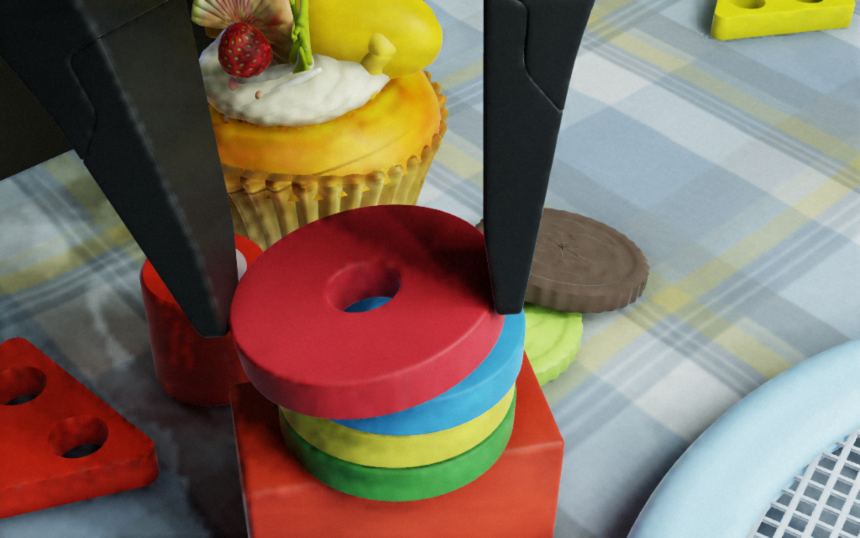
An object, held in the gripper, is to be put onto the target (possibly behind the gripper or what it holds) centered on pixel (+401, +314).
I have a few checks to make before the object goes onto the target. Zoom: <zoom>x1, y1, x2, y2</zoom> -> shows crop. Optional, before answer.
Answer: <zoom>100, 18, 620, 538</zoom>
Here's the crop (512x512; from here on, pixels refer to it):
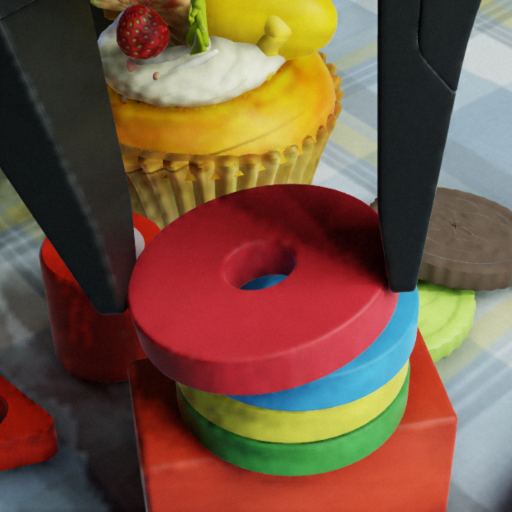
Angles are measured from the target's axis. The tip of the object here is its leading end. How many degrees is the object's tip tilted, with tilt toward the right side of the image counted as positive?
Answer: 11°
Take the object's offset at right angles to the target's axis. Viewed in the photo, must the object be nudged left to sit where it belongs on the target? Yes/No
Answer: No
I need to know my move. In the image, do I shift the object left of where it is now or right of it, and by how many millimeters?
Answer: Right of it, 4.9 mm
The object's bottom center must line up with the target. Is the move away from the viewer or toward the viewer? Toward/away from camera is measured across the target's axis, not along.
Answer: away
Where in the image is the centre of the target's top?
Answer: (296, 292)
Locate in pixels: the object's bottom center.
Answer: (268, 300)
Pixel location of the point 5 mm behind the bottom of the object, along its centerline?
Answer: (262, 277)
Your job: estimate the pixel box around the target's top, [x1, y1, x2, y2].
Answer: [173, 217, 420, 379]
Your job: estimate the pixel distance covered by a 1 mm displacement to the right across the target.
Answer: 5.6
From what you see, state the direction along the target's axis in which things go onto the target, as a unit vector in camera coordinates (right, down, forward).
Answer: [-0.02, 0.78, 0.62]
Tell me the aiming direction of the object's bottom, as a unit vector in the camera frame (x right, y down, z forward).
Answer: [0.17, 0.77, 0.62]
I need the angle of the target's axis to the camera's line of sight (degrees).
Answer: 49 deg
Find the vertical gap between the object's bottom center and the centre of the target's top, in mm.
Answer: 9.5 mm
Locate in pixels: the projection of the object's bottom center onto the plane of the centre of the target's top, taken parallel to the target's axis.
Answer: (268, 342)
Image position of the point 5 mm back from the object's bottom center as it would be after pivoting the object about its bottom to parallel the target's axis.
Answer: (267, 276)
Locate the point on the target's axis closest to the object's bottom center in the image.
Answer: (296, 250)
